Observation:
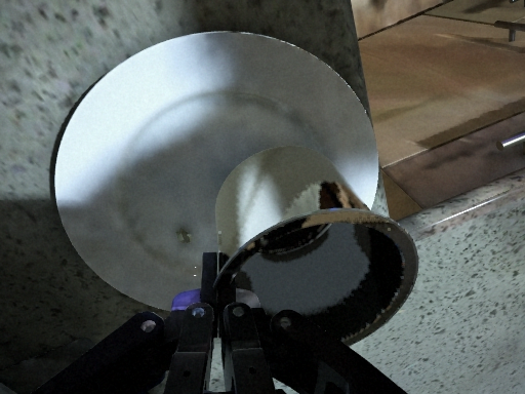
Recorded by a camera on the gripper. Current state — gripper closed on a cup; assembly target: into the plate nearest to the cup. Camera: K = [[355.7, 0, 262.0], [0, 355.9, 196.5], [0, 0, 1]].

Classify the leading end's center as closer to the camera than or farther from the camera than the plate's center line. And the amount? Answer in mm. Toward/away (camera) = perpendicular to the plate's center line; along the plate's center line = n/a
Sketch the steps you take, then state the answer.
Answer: Leading end at [279, 203], plate at [229, 207]
Gap along the axis ≈ 17.2 mm
Pushed straight in, it lands at [273, 190]
Its miss has a component of 2.4 px closer to the camera
Scale that way ≈ 1.19 px/mm
Offset = 2.4 / 1.19 = 2.0 mm
So: closer, 2.0 mm
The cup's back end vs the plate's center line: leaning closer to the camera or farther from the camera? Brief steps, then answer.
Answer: If it were straight, the cup would be seen about 35° from end-on
It's seen about 36° from end-on
Its back end leans 36 - 35 = 1° farther from the camera, so its leading end points closer to the camera
So: farther
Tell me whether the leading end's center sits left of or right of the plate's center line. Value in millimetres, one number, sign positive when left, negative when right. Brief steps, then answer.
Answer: Leading end at [279, 203], plate at [229, 207]
Gap along the axis ≈ 17.2 mm
Pushed straight in, it lands at [273, 190]
Its miss has a component of 47.1 px right
Scale that way ≈ 1.41 px/mm
Offset = 47.1 / 1.41 = 33.4 mm
So: -33.4
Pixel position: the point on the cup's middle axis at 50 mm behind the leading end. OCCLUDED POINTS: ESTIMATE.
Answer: [300, 252]
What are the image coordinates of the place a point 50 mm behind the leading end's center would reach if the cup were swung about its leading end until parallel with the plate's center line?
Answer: [300, 250]
